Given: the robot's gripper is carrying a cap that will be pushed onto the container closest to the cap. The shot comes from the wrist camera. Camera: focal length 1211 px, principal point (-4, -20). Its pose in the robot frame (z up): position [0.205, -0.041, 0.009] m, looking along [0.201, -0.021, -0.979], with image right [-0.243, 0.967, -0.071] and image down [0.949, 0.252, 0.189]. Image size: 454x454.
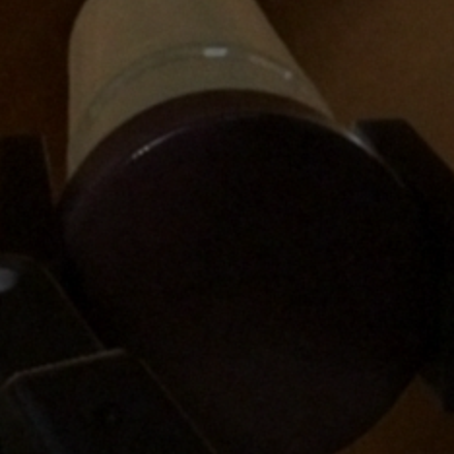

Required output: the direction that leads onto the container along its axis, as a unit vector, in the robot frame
[0.00, 0.00, -1.00]
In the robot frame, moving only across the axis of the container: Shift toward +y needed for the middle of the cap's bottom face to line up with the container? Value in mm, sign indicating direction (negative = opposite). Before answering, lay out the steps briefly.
Move to the right ≈ 0.7 mm, along [-0.51, 0.86, 0.00]
Move further from the camera ≈ 1.8 mm, along [0.86, 0.51, 0.00]
y: 0.7 × 0.86 + 1.8 × 0.51 = 1.5 mm
So: +1.5
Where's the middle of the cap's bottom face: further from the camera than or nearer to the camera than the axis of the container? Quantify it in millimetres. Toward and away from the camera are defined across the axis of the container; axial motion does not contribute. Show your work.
Leading end at (224, 262), container at (215, 207)
Gap along the axis ≈ 22.3 mm
Pushed straight on, it lands at (206, 196)
Its miss has a component of 12.4 px nearer to the camera
Scale that way ≈ 6.75 px/mm
Offset = 12.4 / 6.75 = 1.8 mm
So: nearer, 1.8 mm
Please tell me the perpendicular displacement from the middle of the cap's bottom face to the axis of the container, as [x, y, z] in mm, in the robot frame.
[1.2, 1.5, 0.0]
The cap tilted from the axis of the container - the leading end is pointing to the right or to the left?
left
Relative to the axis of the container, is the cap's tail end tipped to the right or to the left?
right
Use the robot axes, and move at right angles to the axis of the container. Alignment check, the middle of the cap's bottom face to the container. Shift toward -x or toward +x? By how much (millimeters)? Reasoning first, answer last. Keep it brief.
Move to the right ≈ 0.7 mm, along [-0.51, 0.86, 0.00]
Move further from the camera ≈ 1.8 mm, along [0.86, 0.51, 0.00]
x: 0.7 × -0.51 + 1.8 × 0.86 = 1.2 mm
So: +x, 1.2 mm
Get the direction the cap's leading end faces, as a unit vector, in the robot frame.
[0.06, -0.07, -1.00]
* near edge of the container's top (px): (179, 79)
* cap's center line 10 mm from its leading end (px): (242, 295)
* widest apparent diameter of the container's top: 278 px
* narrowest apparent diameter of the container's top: 255 px
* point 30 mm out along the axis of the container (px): (242, 303)
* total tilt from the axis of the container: 5°
